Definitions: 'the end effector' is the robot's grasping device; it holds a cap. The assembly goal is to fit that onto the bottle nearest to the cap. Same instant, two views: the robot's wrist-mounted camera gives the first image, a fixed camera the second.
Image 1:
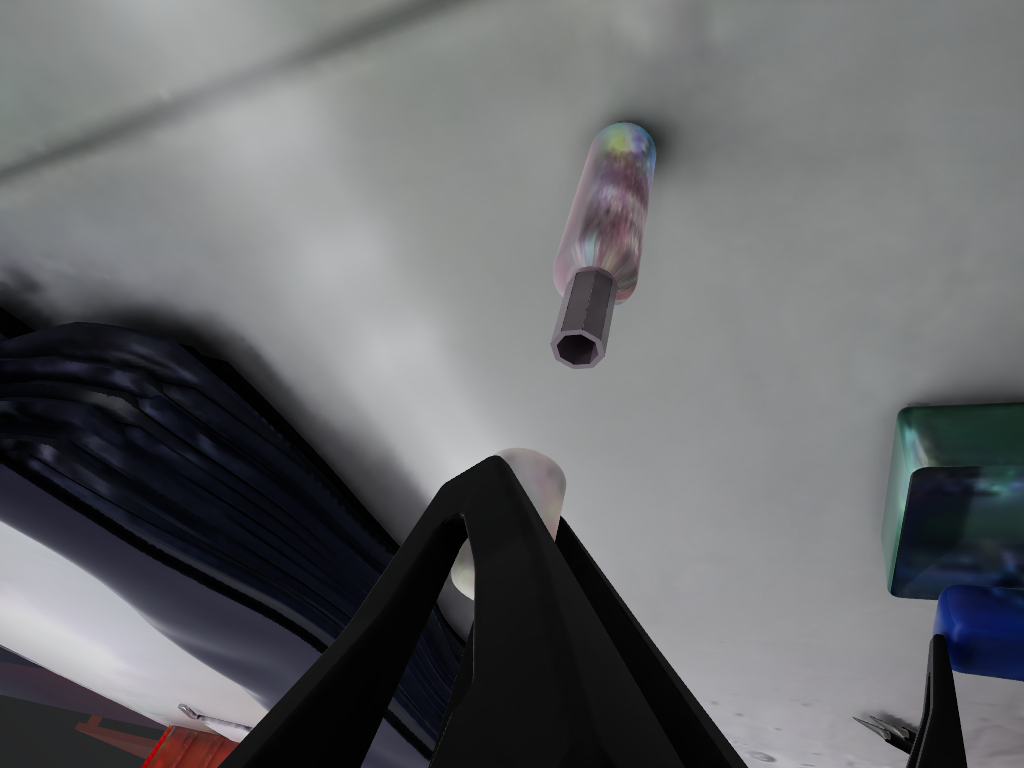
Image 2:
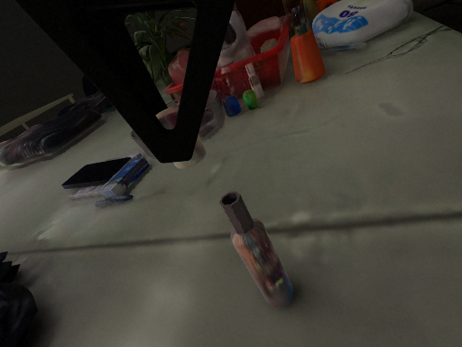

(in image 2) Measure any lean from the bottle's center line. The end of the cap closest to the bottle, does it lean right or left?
It leans left.
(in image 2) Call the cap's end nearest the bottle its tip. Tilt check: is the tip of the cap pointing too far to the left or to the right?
left
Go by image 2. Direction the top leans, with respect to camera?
Away from the camera.
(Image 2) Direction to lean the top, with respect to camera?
Toward the camera.
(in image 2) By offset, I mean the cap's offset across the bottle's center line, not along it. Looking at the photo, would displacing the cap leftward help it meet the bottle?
No
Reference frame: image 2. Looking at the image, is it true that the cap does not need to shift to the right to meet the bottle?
No
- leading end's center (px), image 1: [526, 472]
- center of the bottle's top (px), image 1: [577, 349]
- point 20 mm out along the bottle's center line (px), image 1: [562, 414]
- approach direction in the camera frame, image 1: [0.23, -0.71, 0.67]
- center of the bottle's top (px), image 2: [229, 198]
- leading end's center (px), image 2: [191, 160]
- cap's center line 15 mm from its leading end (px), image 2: [178, 133]
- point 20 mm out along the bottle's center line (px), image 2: [215, 171]
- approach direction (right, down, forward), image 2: [0.38, 0.77, 0.51]
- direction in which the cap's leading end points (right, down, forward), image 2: [0.35, 0.81, 0.48]
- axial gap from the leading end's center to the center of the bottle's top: 31.6 mm
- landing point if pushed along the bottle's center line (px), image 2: [217, 205]
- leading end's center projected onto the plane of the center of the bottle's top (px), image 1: [554, 365]
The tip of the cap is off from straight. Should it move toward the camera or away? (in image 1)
toward
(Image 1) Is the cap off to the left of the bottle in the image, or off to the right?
It's off to the left.
